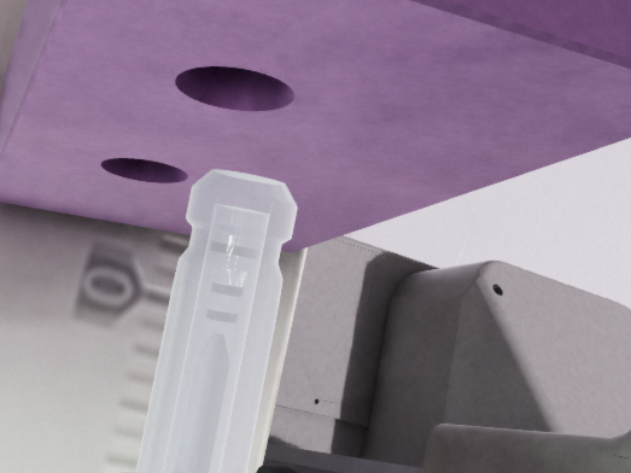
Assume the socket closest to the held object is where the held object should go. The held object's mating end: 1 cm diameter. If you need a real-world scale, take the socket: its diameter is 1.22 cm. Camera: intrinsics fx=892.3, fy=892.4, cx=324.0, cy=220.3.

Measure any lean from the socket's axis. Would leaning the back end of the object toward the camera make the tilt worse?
No
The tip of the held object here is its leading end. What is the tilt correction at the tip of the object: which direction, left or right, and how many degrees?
Left, 4.2°
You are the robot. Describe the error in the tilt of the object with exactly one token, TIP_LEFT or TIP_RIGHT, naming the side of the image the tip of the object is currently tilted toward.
TIP_RIGHT
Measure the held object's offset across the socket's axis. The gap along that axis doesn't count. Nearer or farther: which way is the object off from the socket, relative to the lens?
Nearer
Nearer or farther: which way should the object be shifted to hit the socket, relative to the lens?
Farther
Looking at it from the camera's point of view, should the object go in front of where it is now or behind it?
behind
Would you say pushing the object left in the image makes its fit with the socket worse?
No
